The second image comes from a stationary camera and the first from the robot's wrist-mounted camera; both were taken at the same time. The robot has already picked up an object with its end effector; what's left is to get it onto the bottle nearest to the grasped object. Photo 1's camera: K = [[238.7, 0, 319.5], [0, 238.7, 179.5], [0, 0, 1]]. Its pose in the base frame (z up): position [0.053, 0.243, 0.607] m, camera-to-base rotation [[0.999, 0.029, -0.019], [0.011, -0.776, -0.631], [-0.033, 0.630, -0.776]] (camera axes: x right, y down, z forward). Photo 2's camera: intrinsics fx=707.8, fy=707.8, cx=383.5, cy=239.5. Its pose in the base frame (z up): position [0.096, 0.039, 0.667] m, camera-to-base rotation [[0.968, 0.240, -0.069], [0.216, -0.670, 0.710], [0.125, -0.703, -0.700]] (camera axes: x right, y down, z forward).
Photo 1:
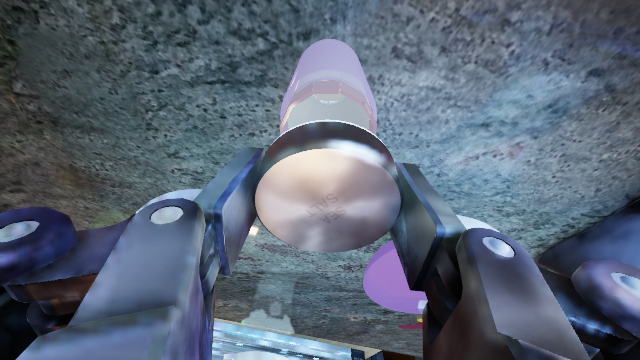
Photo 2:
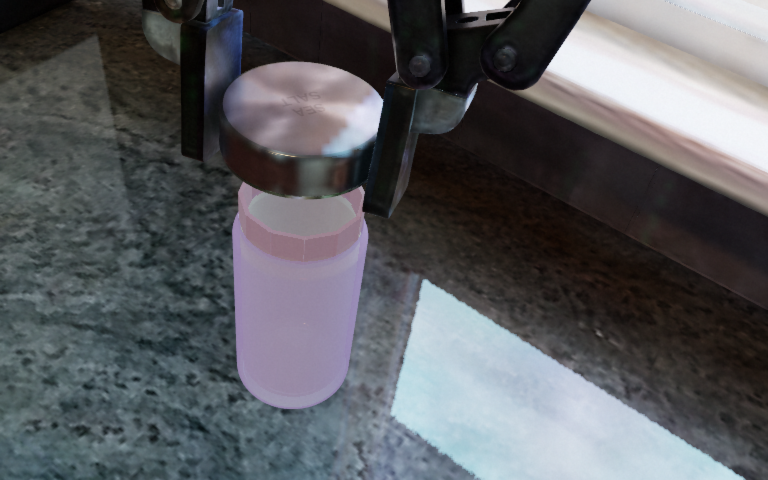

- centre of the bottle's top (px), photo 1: [328, 137]
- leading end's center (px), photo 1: [327, 180]
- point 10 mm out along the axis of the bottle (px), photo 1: [327, 151]
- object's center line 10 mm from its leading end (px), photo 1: [327, 201]
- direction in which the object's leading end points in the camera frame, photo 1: [0.03, -0.63, 0.78]
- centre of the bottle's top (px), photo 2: [303, 194]
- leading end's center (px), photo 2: [302, 146]
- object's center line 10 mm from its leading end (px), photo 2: [303, 117]
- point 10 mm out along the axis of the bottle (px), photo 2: [305, 168]
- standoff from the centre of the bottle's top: 21 mm
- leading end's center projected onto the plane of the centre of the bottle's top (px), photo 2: [299, 203]
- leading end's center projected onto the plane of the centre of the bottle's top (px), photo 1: [327, 147]
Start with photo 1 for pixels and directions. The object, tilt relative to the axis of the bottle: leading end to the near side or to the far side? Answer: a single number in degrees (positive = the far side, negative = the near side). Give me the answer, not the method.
0
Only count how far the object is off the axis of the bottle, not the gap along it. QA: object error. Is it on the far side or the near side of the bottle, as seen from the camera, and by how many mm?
Far side, 5 mm
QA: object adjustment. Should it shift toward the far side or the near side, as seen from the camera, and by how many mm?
Near side, 5 mm
